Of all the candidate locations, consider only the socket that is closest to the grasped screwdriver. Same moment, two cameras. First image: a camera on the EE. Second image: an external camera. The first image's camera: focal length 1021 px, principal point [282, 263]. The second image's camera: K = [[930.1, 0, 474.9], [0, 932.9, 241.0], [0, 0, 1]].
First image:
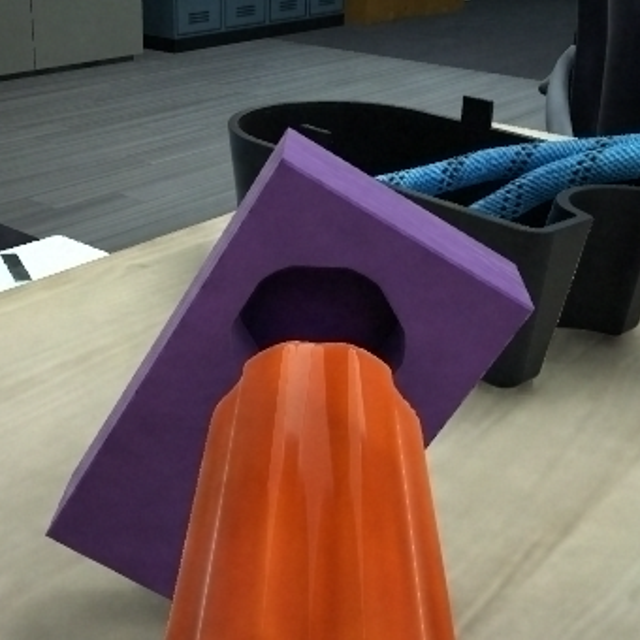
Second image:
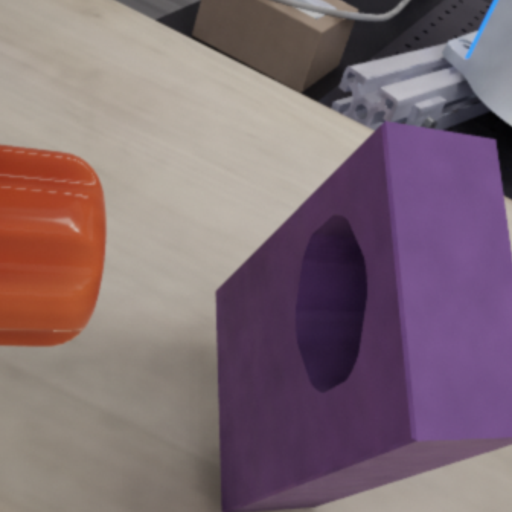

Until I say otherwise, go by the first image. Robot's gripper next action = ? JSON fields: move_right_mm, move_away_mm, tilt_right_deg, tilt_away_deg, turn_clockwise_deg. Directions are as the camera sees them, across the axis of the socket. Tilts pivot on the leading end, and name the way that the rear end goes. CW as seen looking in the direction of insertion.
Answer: {"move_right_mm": -0.2, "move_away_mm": 8.6, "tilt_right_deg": -1, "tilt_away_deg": 0, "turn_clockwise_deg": 0}
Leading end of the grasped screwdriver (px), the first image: [315, 417]
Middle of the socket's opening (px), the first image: [317, 343]
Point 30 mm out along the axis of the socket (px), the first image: [313, 425]
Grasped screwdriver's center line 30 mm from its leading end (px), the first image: [312, 545]
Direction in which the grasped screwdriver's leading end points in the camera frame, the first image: [0.04, -0.36, 0.93]
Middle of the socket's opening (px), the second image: [328, 303]
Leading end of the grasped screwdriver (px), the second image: [92, 251]
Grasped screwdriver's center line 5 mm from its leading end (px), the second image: [57, 249]
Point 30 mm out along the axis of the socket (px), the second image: [161, 295]
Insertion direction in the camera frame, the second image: [0.84, 0.08, 0.53]
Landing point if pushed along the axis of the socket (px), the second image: [343, 269]
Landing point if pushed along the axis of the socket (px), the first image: [320, 301]

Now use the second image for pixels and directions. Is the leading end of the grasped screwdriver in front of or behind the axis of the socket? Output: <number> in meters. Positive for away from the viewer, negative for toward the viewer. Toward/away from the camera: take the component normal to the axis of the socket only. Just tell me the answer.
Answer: -0.0058
